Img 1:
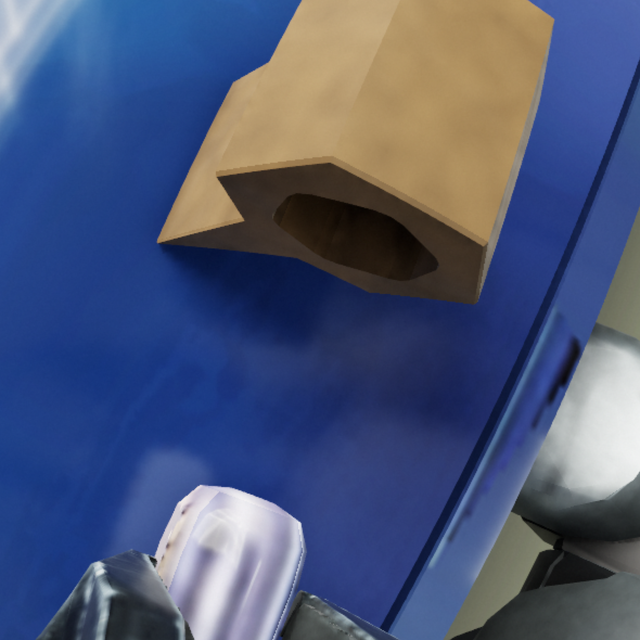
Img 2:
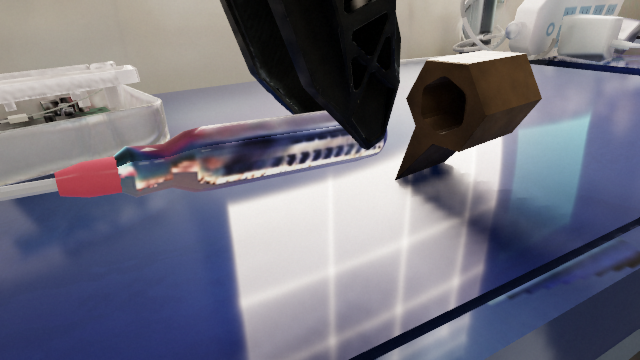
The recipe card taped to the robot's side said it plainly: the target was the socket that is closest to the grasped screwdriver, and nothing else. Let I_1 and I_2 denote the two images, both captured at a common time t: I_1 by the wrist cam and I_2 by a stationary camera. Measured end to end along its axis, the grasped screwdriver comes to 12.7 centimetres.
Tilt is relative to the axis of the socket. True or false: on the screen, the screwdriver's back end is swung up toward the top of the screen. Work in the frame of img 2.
True
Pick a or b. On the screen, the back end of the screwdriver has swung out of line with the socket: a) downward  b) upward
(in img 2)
b
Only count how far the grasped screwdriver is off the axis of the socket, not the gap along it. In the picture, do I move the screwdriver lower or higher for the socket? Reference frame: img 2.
Move it higher in the picture.
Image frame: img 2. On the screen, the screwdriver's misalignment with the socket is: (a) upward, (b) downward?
(b) downward
